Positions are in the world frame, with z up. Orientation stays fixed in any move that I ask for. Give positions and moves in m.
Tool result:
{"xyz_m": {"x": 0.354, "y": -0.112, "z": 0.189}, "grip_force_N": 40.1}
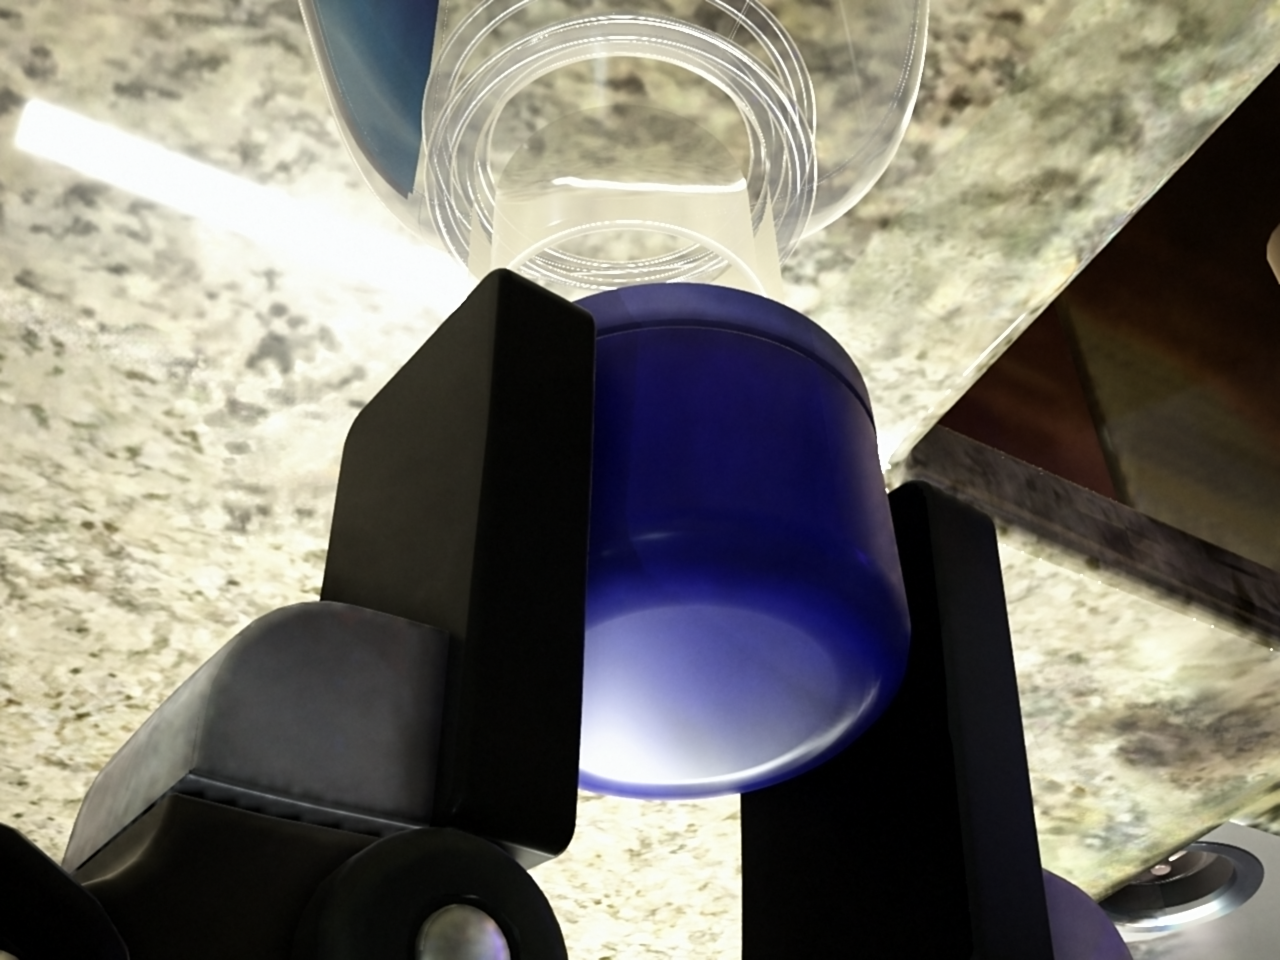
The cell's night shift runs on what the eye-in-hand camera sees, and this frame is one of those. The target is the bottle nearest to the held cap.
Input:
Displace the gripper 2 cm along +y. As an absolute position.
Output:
{"x": 0.354, "y": -0.092, "z": 0.189}
